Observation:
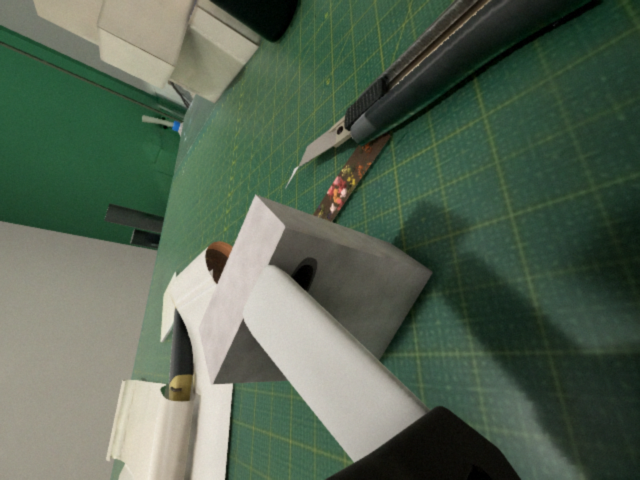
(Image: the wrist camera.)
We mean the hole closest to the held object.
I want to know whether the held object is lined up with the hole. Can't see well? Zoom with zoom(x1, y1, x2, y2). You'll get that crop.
zoom(130, 150, 460, 480)
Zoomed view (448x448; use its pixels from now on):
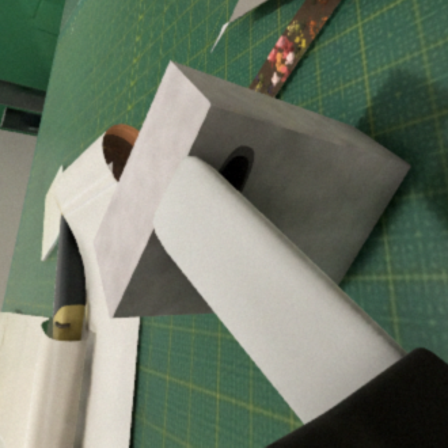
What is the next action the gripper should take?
Tilt the held object's rear end 11 deg left and 20 deg towards the camera, pivoting on its leading end. Shift the held object 0.0093 m right and 0.0133 m away from the camera. Then guide it straight in.
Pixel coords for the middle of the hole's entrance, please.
(221, 200)
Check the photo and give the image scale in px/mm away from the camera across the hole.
2.8
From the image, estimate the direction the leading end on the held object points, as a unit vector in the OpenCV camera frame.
[-0.68, -0.55, 0.48]
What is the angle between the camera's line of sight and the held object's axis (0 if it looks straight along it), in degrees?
58
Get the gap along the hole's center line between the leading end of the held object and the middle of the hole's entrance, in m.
0.0008
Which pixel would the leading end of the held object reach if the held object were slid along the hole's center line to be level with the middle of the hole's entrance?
(167, 185)
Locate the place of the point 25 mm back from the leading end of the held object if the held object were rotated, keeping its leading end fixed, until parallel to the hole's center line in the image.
(207, 262)
